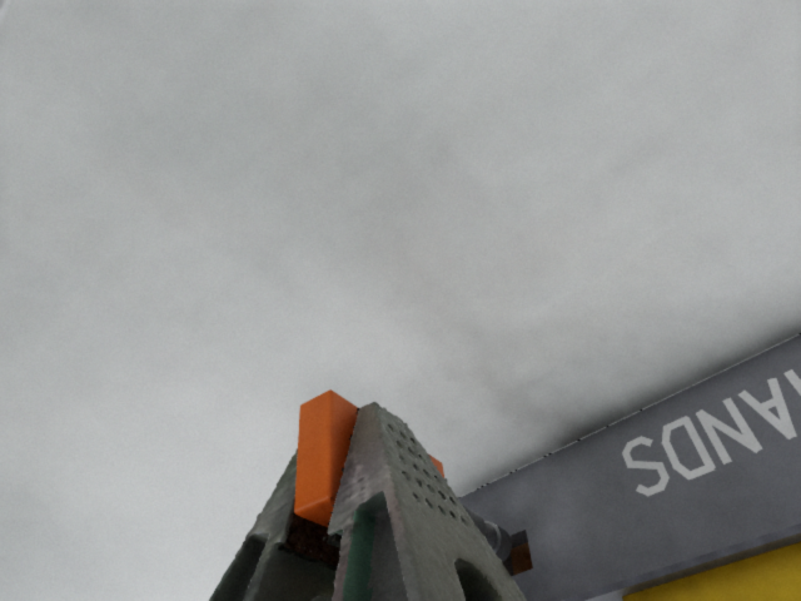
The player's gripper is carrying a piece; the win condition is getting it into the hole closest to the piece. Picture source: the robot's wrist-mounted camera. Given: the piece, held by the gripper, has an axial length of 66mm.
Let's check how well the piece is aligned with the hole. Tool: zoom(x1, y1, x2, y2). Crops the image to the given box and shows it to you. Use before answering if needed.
zoom(430, 471, 560, 601)
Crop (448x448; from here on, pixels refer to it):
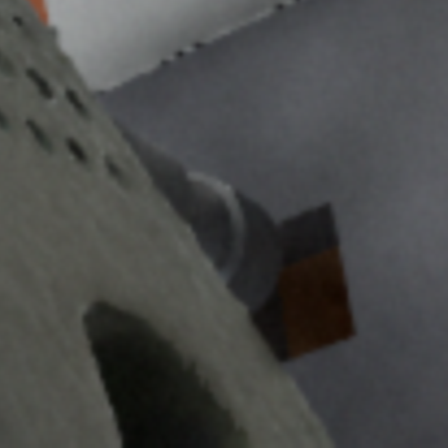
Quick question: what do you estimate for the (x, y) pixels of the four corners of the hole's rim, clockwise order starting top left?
[227, 244], [331, 201], [356, 335], [245, 376]
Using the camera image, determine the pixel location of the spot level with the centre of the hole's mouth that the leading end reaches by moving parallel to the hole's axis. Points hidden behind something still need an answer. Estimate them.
[292, 291]
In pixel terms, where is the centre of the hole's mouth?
[289, 287]
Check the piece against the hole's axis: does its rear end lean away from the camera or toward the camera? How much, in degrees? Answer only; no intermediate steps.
Toward, 13 degrees
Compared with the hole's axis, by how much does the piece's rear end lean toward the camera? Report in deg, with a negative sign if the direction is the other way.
13
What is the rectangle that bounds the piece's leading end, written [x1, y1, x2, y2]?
[181, 197, 286, 320]
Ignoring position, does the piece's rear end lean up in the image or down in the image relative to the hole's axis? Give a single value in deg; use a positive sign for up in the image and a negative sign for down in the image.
-1
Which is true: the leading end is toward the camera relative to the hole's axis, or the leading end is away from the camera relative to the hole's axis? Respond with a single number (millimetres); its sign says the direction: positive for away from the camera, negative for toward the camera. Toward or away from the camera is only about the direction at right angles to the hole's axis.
-0.4
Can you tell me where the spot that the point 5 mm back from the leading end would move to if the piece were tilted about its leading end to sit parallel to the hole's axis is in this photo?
[187, 232]
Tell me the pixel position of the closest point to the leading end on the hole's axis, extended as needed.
[229, 254]
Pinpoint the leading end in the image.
[232, 257]
